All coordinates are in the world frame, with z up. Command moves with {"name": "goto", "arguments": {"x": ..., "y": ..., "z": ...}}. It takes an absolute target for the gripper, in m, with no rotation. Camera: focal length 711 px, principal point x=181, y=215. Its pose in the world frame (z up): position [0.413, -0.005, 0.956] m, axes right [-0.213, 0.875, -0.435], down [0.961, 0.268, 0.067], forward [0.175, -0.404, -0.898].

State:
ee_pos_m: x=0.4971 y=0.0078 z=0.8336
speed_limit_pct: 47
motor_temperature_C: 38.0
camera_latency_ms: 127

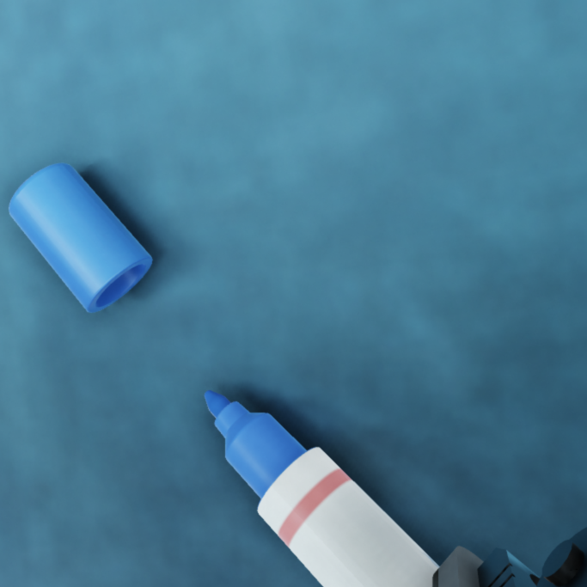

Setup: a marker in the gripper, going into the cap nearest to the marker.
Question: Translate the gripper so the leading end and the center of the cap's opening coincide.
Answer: {"name": "goto", "arguments": {"x": 0.4794, "y": -0.0167, "z": 0.8372}}
